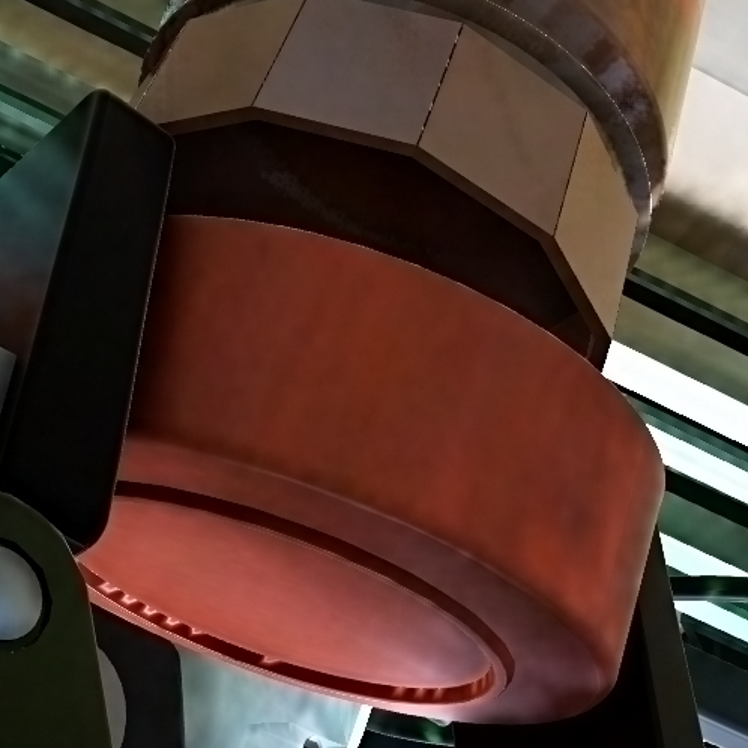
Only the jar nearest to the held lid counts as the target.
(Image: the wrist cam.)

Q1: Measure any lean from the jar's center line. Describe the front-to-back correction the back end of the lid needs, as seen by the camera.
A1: Leaning toward the camera
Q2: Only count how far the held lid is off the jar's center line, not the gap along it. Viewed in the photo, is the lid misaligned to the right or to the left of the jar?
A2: Right
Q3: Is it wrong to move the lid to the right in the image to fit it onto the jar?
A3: Yes
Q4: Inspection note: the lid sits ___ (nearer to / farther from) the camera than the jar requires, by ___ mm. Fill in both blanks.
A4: Farther from, 1.6 mm
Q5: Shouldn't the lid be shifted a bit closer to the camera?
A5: Yes
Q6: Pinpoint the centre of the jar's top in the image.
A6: x=331, y=312
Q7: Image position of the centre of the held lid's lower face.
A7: x=336, y=410
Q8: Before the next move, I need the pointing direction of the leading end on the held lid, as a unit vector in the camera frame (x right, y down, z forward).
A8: [0.29, -0.79, 0.54]
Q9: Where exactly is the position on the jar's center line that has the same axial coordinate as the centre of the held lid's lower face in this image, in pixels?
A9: x=302, y=386
